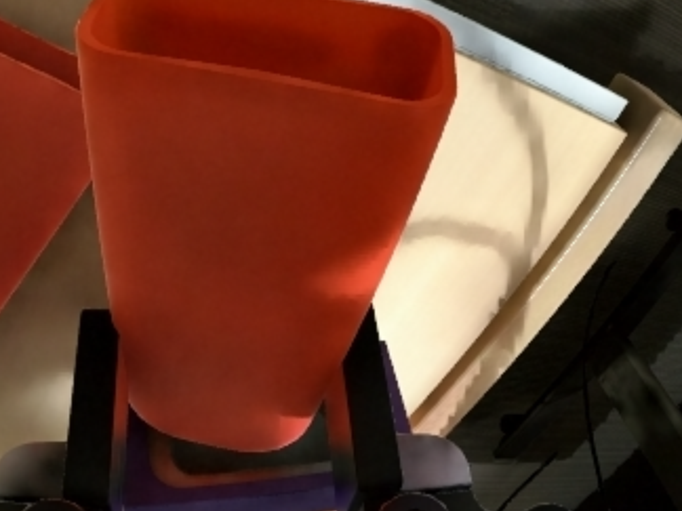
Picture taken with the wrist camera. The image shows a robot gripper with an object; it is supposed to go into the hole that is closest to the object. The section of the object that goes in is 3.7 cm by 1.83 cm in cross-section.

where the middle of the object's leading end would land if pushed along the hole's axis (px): x=215, y=422
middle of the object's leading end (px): x=216, y=417
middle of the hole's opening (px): x=256, y=428

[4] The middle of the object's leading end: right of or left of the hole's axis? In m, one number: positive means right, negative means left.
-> -0.0093

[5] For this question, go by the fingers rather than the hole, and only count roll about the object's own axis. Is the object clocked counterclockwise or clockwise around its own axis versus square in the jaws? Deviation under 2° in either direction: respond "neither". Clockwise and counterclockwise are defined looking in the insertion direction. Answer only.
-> clockwise
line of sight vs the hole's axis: 25°

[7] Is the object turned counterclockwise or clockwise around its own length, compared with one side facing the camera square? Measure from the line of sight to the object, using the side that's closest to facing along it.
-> clockwise
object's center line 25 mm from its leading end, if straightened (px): x=226, y=363
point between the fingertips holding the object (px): x=226, y=331
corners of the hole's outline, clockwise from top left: x=164, y=395, x=332, y=379, x=350, y=458, x=173, y=477
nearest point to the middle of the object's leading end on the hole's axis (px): x=258, y=422

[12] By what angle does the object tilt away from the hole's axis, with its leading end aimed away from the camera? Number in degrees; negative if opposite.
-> -1

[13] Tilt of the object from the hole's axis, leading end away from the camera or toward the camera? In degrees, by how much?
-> 1° toward

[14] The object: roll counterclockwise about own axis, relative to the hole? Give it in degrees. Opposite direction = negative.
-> -19

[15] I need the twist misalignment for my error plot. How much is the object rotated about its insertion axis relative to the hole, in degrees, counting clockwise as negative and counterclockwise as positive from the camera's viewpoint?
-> -19°
